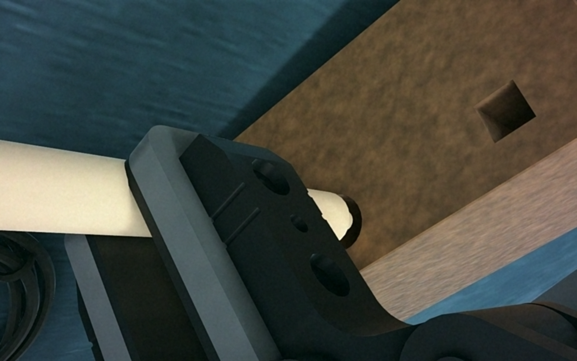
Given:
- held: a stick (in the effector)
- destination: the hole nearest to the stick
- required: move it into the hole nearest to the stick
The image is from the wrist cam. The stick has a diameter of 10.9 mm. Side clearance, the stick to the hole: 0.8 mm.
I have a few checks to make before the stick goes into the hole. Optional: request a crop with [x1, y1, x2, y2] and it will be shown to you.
[290, 160, 420, 290]
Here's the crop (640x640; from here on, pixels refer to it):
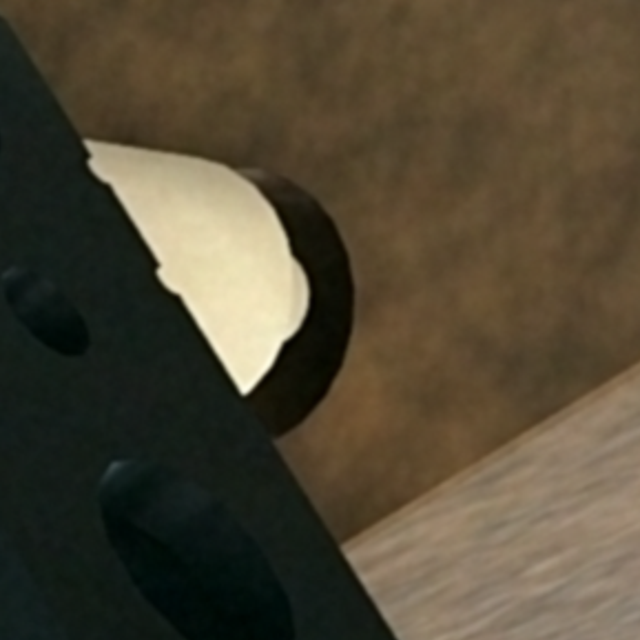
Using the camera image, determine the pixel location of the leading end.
[273, 297]
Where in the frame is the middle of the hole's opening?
[234, 308]
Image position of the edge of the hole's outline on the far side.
[122, 287]
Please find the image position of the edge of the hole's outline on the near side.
[352, 331]
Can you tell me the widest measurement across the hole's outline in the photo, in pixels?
284
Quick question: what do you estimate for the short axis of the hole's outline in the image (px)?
233
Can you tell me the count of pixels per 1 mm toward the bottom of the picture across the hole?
22.4
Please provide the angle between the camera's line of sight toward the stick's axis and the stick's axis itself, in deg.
34
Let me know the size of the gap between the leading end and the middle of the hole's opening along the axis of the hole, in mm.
1.4
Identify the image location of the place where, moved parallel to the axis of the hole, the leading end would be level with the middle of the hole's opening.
[290, 300]
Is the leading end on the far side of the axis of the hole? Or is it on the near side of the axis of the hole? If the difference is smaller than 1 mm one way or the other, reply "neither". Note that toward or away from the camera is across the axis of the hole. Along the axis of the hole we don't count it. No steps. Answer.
Near side
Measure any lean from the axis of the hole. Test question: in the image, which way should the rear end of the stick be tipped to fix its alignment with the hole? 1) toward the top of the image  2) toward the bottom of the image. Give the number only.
1
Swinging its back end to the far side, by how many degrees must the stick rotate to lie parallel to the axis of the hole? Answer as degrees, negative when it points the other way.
0
